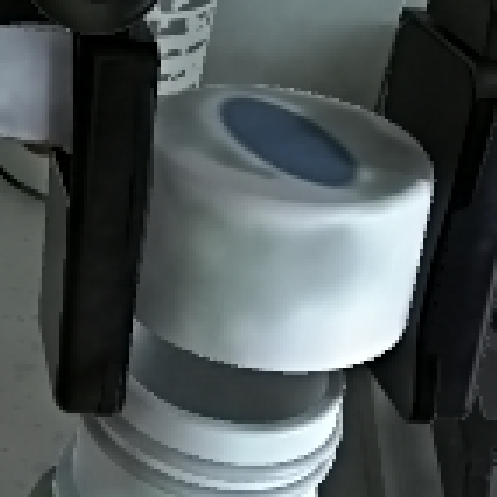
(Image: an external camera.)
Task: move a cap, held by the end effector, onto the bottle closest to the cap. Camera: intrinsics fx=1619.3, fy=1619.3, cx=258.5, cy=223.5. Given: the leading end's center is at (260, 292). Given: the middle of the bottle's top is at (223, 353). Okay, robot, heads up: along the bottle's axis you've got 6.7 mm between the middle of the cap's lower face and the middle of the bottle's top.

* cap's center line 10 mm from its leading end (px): (275, 204)
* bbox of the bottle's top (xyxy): [97, 283, 345, 432]
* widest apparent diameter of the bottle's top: 253 px
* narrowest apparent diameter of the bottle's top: 140 px
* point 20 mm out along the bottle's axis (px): (264, 183)
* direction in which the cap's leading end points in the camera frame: [-0.15, 0.89, 0.44]
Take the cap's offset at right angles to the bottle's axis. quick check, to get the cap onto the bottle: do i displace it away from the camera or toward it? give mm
toward the camera, 2.2 mm
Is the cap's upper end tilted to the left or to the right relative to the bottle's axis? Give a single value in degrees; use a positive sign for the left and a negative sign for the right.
4
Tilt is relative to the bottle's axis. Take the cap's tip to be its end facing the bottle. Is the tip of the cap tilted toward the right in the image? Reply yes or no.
yes
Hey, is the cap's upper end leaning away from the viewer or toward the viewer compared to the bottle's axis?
away
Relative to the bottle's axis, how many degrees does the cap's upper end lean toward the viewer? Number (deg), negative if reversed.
-3
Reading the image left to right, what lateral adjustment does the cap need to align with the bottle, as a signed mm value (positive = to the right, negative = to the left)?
-2.2 mm
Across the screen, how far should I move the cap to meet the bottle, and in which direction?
2.2 mm to the left
